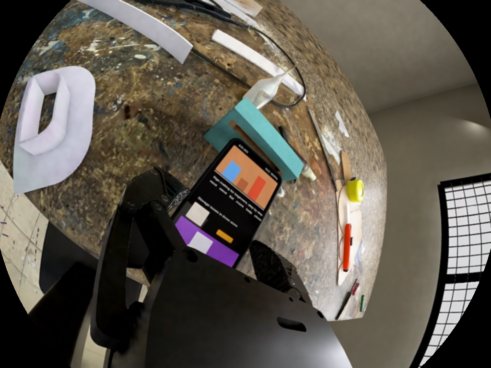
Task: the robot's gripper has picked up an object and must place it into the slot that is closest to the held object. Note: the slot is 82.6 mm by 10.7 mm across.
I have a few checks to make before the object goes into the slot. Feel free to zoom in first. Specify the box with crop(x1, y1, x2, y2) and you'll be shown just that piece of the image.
crop(140, 100, 340, 300)
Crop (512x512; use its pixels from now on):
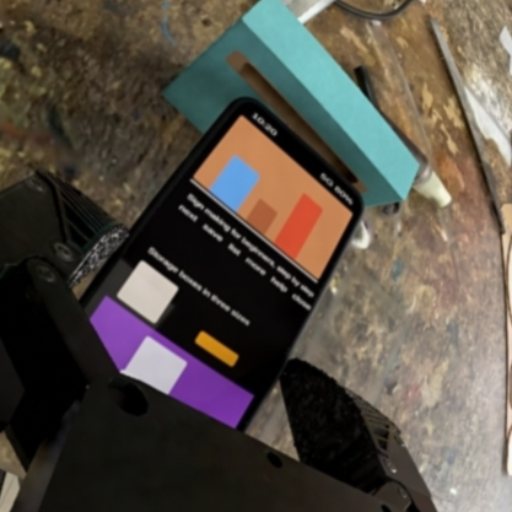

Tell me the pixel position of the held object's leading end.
(306, 148)

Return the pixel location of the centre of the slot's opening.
(300, 127)

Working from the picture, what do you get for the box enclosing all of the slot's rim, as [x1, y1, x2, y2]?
[238, 62, 356, 184]

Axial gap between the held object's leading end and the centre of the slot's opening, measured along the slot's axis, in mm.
10.4 mm

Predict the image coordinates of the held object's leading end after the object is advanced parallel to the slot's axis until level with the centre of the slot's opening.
(316, 134)

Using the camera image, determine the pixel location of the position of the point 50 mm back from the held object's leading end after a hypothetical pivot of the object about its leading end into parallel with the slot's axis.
(254, 232)

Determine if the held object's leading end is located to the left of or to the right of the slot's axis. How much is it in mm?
right, 8.0 mm

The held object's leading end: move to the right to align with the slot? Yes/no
no

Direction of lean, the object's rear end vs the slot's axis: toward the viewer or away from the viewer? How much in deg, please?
0°

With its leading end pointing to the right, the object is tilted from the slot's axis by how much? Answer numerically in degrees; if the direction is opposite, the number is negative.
0

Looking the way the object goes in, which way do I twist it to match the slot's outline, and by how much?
Clockwise, 8°
